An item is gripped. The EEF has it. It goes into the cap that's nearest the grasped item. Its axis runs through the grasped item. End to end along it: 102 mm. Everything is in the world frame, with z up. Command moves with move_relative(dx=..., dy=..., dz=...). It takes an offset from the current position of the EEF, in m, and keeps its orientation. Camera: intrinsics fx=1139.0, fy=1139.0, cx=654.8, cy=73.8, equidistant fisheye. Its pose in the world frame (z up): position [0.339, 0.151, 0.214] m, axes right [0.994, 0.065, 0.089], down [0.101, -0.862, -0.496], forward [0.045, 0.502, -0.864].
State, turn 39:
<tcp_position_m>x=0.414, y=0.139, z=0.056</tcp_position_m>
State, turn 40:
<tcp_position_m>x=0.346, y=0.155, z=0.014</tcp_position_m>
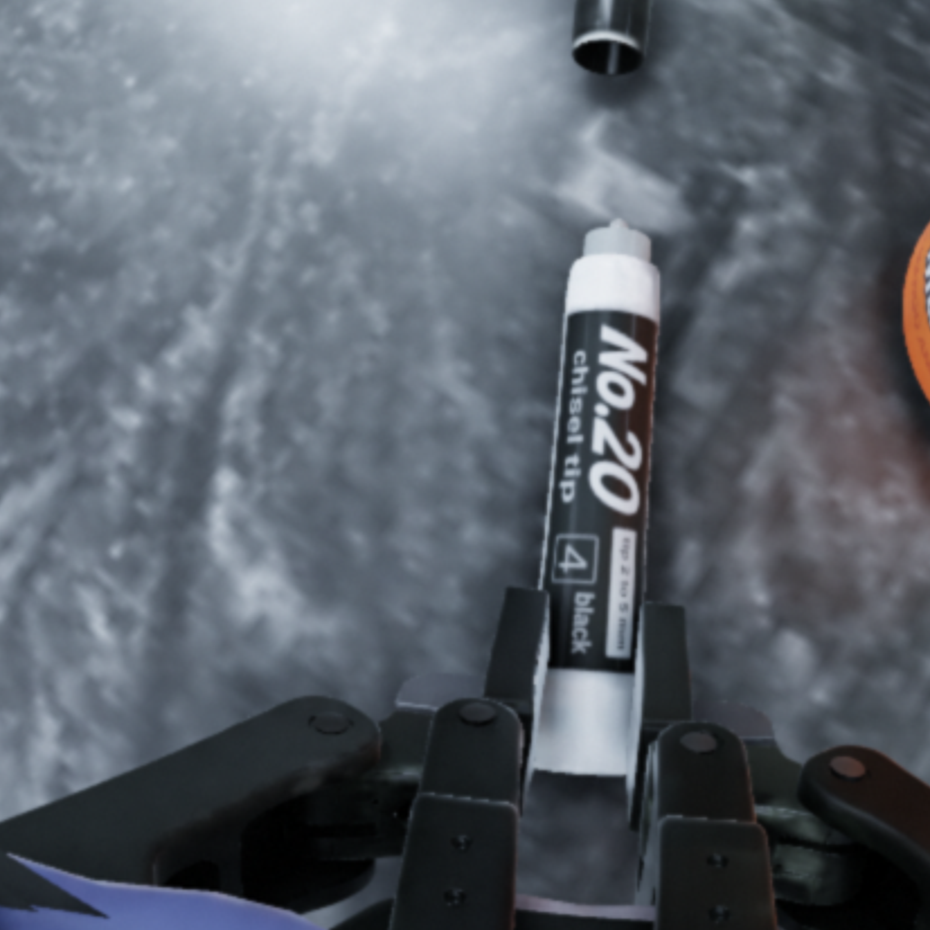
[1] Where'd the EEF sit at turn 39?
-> x=0.414, y=0.139, z=0.056
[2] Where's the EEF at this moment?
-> x=0.346, y=0.155, z=0.014
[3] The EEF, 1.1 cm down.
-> move_relative(dx=0.000, dy=0.000, dz=-0.011)
